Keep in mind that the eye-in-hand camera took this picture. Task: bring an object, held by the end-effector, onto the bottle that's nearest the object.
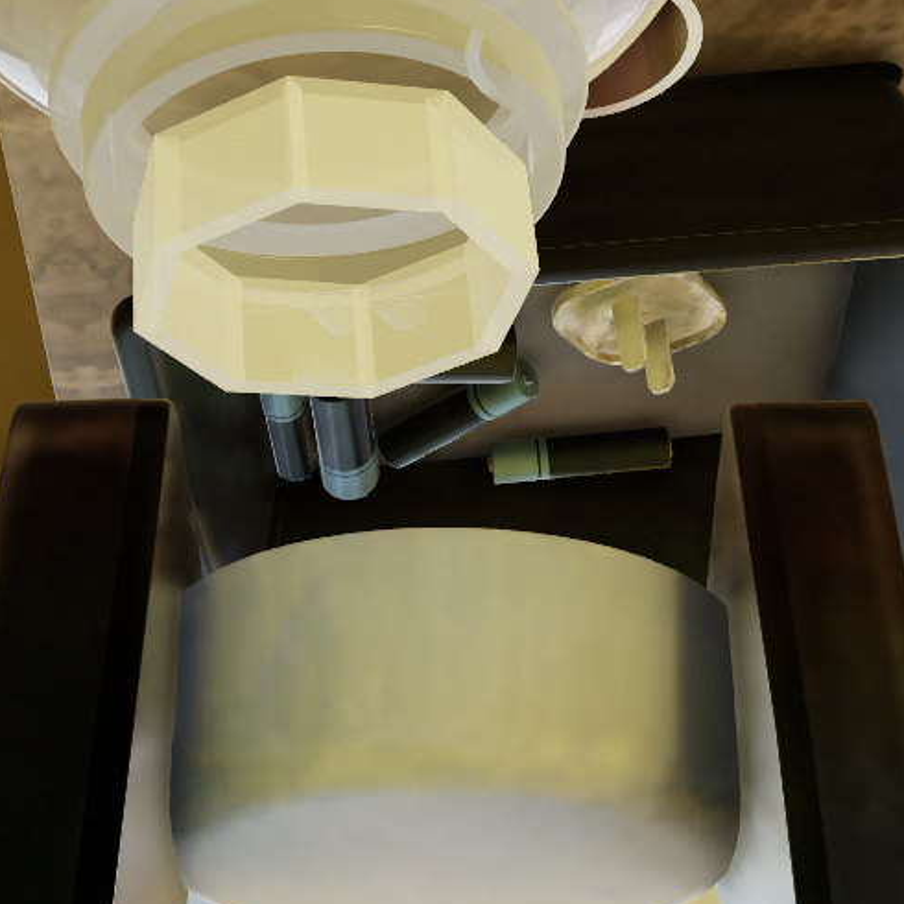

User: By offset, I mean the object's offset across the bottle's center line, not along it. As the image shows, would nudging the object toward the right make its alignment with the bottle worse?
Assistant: Yes
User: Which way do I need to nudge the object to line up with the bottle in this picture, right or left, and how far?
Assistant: Left, 4 mm
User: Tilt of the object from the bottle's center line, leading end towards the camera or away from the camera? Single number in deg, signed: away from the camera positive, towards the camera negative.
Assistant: -0.6
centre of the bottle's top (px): (336, 301)
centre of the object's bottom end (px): (448, 648)
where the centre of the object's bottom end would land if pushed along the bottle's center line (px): (411, 243)
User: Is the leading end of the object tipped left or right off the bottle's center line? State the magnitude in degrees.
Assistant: 5.4° right
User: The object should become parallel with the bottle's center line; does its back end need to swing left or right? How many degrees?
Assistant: 5.4° right
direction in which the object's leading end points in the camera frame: [0.00, -0.84, 0.54]
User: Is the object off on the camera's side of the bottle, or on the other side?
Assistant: the camera's side
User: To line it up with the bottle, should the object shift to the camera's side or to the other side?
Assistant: the other side
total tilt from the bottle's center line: 5.4°
